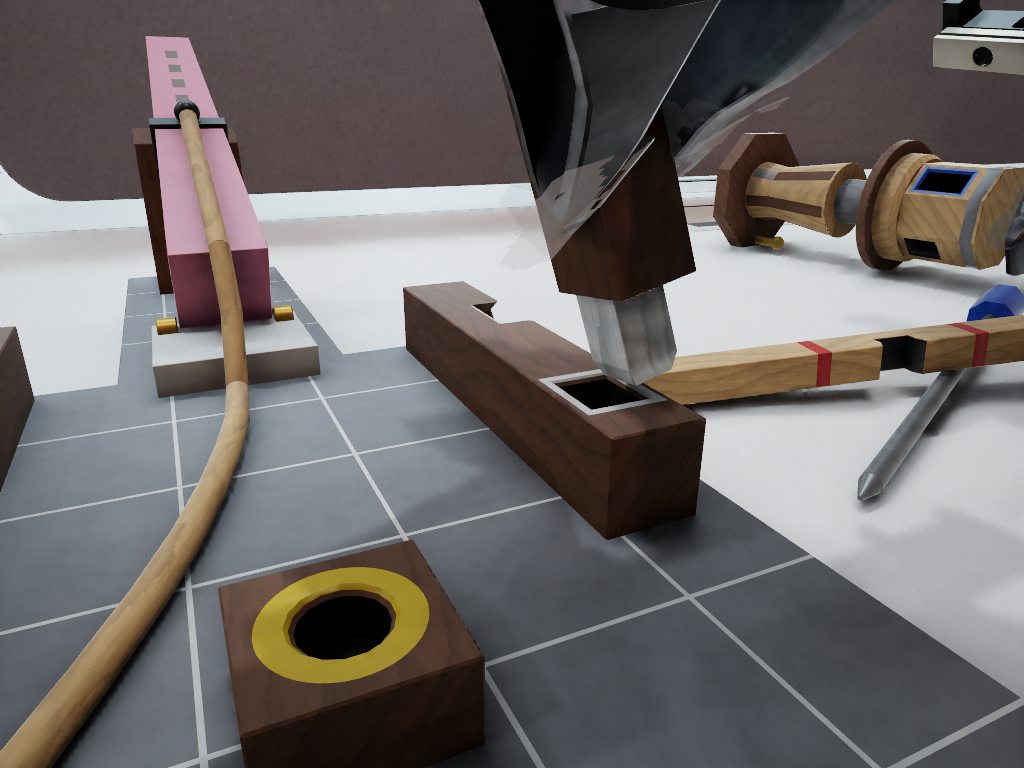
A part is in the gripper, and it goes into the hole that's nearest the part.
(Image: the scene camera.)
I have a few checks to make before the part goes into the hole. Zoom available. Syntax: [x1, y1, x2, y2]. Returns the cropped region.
[490, 150, 830, 490]
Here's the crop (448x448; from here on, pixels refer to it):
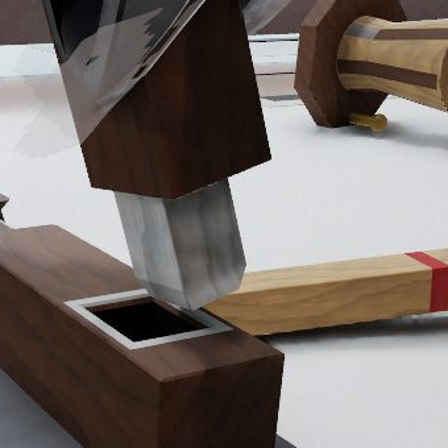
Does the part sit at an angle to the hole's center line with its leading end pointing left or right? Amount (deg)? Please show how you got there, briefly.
Leading end at (194, 293)
30 mm back along its center line: (142, 70)
If it were straight, that would be at (211, 61)
The difference has a component of 69.0 px left
At about 8.28 px/mm, that's 69.0 / 8.28 = 8.3 mm
Its top leans asin(8.3 / 30) = 16° that way, so its leading end points right
So: 16 degrees right
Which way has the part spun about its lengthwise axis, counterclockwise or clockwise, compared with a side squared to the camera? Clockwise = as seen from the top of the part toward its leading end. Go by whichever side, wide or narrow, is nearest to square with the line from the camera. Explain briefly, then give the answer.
Across its leading end, its midline runs from (168, 305) to (220, 281)
Square to the camera, that would run from (163, 300) to (226, 286)
So it's rolled about 31° counterclockwise
So: Counterclockwise
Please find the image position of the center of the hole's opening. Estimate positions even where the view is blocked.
(145, 315)
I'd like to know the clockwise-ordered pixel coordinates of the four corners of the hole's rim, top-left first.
(84, 305), (154, 293), (210, 326), (135, 340)
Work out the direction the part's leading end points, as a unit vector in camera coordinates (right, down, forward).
[0.27, 0.91, 0.32]
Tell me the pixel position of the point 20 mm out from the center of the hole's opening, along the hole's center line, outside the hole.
(153, 168)
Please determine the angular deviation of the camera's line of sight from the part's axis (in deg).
70
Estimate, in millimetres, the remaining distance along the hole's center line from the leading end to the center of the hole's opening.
3.3 mm
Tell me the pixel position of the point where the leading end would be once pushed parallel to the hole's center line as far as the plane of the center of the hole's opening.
(193, 316)
